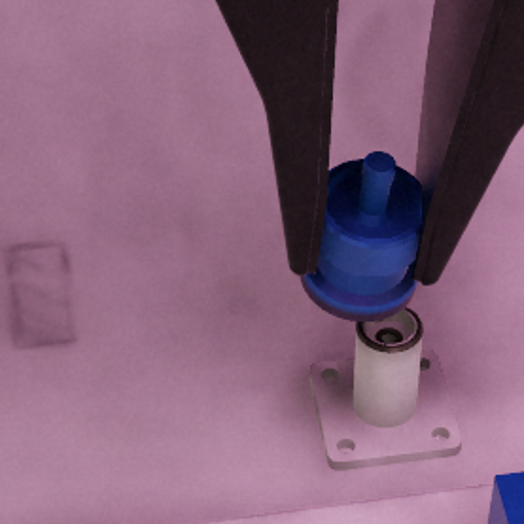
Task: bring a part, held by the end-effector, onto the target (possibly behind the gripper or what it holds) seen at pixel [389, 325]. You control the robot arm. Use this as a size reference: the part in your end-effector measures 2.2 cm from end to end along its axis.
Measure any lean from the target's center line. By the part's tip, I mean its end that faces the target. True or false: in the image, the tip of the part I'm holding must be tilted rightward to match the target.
True
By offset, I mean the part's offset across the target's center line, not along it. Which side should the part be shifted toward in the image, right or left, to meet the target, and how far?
Right, 4.2 mm
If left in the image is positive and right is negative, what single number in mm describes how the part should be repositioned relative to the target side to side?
-4.2 mm
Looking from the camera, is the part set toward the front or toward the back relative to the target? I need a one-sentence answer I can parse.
It is set toward the back.
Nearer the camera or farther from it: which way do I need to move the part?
Nearer the camera.
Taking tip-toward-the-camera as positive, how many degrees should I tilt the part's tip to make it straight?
9 degrees
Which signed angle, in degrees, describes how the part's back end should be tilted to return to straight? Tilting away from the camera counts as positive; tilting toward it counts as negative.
+9°
